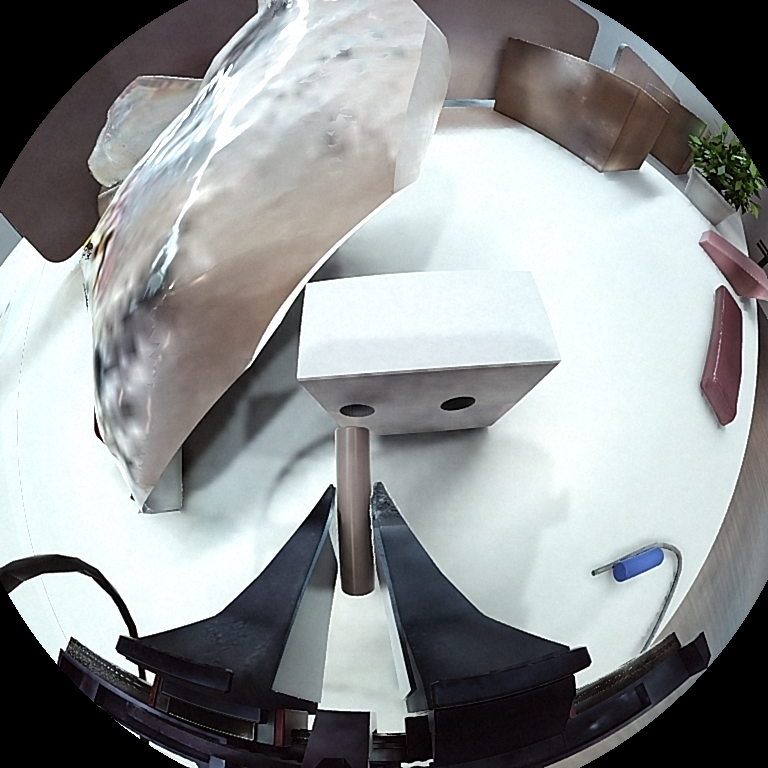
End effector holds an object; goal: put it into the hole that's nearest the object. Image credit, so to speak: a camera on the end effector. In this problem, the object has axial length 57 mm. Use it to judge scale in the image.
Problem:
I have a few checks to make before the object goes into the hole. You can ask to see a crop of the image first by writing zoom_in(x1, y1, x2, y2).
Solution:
zoom_in(210, 310, 510, 610)
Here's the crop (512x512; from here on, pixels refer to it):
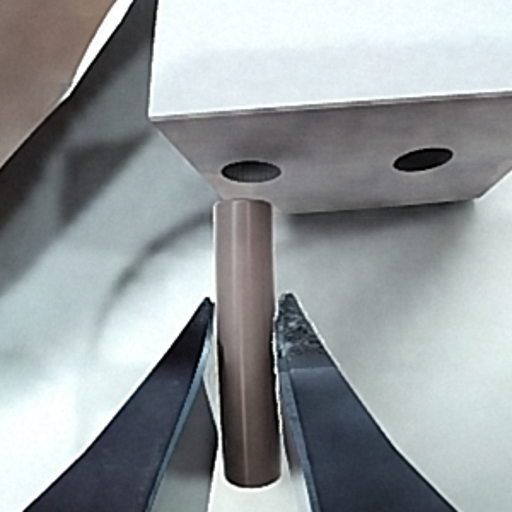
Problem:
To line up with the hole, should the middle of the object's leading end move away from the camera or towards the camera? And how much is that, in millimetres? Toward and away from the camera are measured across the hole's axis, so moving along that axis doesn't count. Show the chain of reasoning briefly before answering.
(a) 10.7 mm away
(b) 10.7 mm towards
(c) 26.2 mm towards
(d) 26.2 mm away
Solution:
Leading end at (243, 203), hole at (251, 172)
Gap along the axis ≈ 9.7 mm
Pushed straight in, it lands at (242, 158)
Its miss has a component of 14.0 px towards the camera
Scale that way ≈ 1.31 px/mm
Offset = 14.0 / 1.31 = 10.7 mm
Answer: a
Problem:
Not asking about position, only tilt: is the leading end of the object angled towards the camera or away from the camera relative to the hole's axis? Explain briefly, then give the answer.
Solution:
If it were straight, the object would be seen about 77° from end-on
It's seen about 82° from end-on
Its rear end leans 82 - 77 = 5° away from the camera, so its leading end points towards the camera
Answer: Towards
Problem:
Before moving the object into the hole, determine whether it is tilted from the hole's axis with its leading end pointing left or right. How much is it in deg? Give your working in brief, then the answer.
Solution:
Leading end at (243, 203)
50 mm back along its center line: (252, 442)
If it were straight, that would be at (252, 447)
The difference has a component of 0.3 px left
At about 5.04 px/mm, that's 0.3 / 5.04 = 0.1 mm
Its rear end leans asin(0.1 / 50) = 0° that way
Answer: 0°
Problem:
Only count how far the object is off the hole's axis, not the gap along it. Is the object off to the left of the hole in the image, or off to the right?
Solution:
It's off to the left.
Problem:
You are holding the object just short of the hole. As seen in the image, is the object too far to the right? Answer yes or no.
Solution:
No
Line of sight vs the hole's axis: 74°
